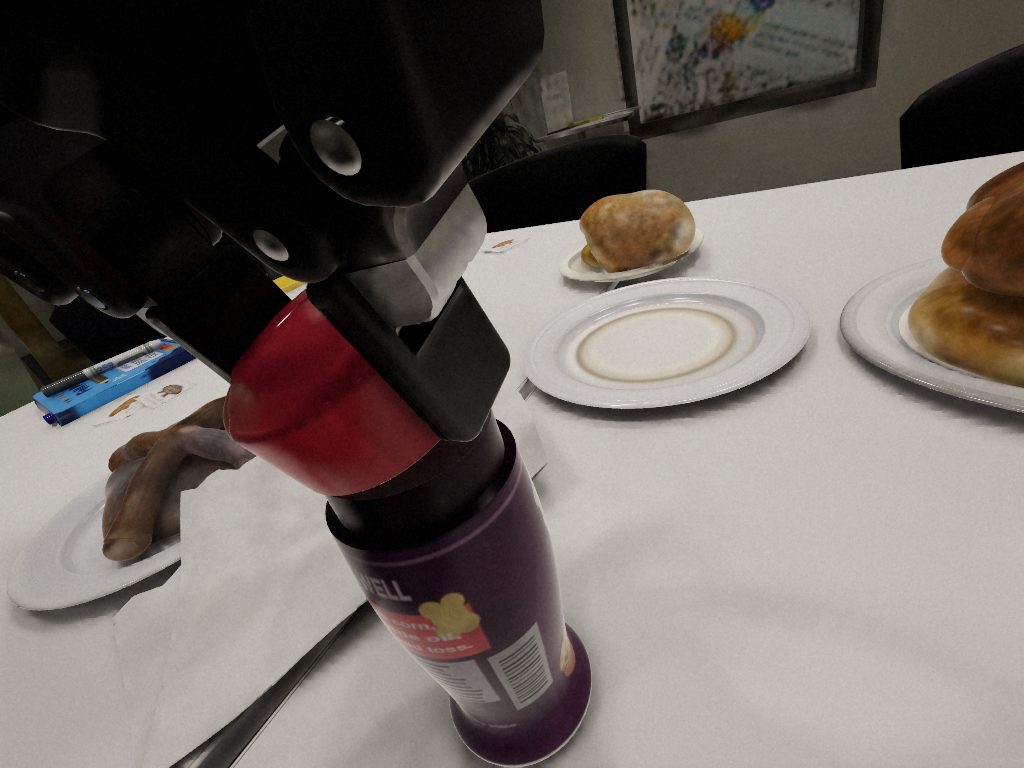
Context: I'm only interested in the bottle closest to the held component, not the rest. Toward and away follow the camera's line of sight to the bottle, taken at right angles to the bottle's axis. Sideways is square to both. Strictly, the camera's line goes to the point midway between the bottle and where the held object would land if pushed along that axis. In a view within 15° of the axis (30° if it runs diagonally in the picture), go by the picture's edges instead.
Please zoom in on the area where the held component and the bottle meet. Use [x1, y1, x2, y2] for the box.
[200, 190, 580, 570]
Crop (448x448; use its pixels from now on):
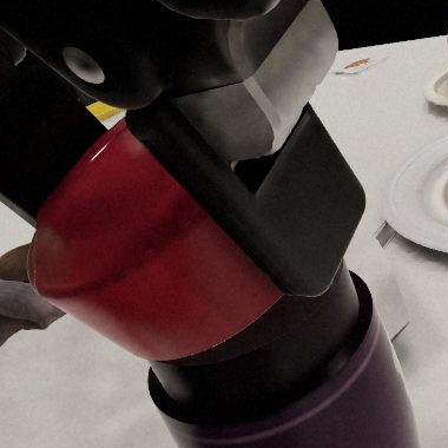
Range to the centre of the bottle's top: 11.2 cm
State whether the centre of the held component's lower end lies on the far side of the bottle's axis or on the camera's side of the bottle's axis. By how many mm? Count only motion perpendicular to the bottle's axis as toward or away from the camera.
0 mm
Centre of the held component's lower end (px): (219, 239)
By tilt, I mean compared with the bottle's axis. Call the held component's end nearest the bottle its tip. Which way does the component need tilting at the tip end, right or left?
Left
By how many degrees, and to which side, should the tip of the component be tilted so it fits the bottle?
18° to the left
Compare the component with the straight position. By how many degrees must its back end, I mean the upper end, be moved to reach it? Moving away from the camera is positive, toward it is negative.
+9°
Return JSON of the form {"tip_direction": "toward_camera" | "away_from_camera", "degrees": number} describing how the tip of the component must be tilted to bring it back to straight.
{"tip_direction": "toward_camera", "degrees": 9}
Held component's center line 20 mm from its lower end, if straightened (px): (173, 141)
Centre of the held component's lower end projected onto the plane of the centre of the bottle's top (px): (241, 285)
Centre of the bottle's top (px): (240, 286)
